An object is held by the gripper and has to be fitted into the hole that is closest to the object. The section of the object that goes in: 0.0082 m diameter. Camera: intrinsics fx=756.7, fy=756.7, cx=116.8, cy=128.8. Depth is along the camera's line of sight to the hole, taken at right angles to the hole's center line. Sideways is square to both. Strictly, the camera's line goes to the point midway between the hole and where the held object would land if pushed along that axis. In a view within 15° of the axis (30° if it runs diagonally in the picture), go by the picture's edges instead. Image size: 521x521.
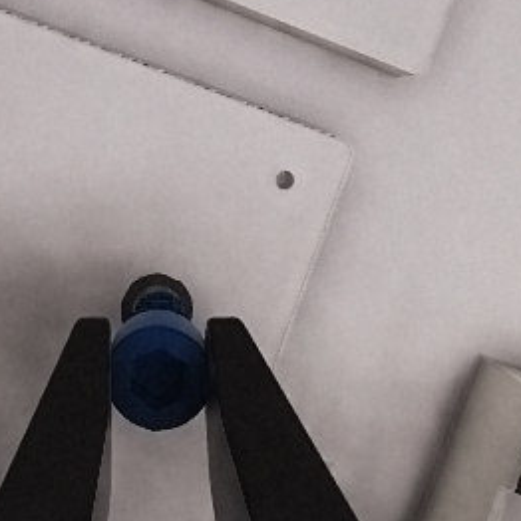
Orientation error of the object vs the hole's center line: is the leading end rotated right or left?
right
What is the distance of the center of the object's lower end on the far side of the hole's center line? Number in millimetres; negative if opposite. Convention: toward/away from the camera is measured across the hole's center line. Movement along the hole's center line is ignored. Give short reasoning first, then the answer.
Leading end at (159, 316), hole at (157, 310)
Gap along the axis ≈ 12.9 mm
Pushed straight in, it lands at (146, 294)
Its miss has a component of 19.2 px to the near side
Scale that way ≈ 5.54 px/mm
Offset = 19.2 / 5.54 = 3.5 mm
Final answer: -3.5
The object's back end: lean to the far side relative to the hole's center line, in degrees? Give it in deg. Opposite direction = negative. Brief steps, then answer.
Leading end at (159, 316)
20 mm back along its center line: (158, 357)
If it were straight, that would be at (188, 363)
The difference has a component of 19.2 px to the near side
At about 7.3 px/mm, that's 19.2 / 7.3 = 2.6 mm
Its back end leans asin(2.6 / 20) = 7° that way, so its leading end points to the far side
Final answer: -7
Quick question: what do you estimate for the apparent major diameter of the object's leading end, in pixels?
53
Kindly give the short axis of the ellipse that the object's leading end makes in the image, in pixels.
51
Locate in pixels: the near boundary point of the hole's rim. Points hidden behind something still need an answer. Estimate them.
(144, 288)
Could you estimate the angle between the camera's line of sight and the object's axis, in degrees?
15
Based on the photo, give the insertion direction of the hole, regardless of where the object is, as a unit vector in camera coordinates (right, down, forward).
[-0.13, -0.06, 0.99]
